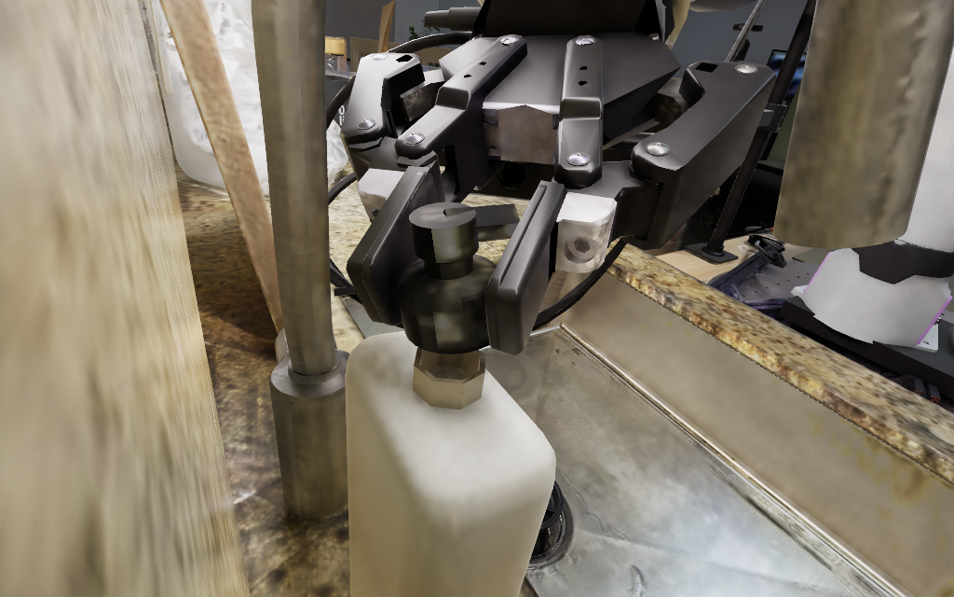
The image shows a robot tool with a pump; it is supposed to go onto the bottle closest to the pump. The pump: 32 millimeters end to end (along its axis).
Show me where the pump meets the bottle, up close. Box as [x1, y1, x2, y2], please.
[320, 150, 630, 460]
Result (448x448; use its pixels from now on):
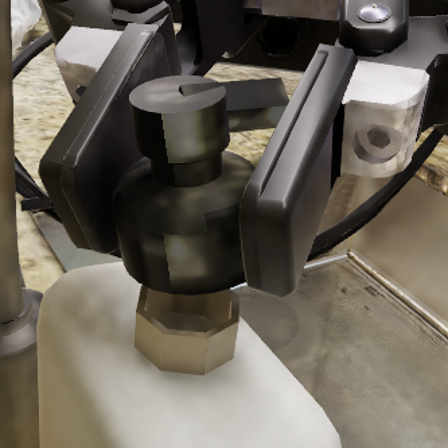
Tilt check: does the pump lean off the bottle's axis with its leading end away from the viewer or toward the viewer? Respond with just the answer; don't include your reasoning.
Away
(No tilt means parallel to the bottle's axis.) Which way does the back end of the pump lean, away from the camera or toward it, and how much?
Toward the camera, 6 degrees.
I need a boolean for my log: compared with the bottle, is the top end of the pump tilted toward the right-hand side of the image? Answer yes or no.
no
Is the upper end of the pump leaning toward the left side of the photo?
Yes
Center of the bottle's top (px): [189, 302]
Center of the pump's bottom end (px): [196, 252]
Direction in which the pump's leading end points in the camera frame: [0.07, 0.81, 0.59]
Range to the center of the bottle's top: 12.0 cm
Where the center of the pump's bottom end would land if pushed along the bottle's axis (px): [191, 303]
